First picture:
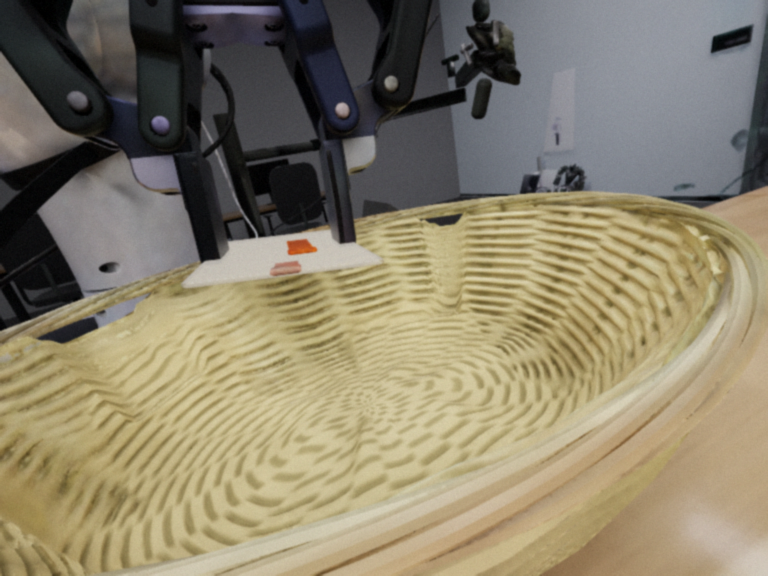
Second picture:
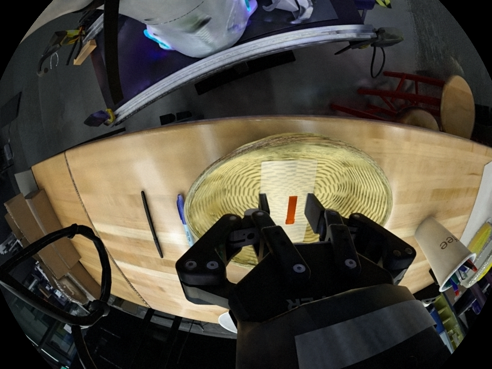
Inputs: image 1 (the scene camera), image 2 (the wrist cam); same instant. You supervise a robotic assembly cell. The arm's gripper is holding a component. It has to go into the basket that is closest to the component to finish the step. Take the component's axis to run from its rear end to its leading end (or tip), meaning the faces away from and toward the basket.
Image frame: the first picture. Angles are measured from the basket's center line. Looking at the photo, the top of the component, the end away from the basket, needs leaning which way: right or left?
left
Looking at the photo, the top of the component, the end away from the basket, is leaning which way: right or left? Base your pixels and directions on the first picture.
right
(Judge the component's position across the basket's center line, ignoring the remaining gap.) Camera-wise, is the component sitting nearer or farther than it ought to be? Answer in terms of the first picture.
farther
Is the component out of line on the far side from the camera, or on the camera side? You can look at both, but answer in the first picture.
On the far side from the camera, 24.4 mm.
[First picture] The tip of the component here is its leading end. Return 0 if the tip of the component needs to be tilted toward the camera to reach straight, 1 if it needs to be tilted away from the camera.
1
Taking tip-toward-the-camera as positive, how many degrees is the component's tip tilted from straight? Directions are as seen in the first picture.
3 degrees
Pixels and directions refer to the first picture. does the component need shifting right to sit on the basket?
yes
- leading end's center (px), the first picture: [283, 251]
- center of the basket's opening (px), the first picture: [337, 275]
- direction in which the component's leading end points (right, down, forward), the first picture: [0.08, 0.96, 0.27]
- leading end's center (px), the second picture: [285, 206]
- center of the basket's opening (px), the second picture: [295, 223]
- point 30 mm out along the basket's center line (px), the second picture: [299, 243]
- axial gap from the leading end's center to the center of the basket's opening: 6.6 mm
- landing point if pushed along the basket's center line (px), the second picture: [285, 202]
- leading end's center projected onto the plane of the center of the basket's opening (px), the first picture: [288, 268]
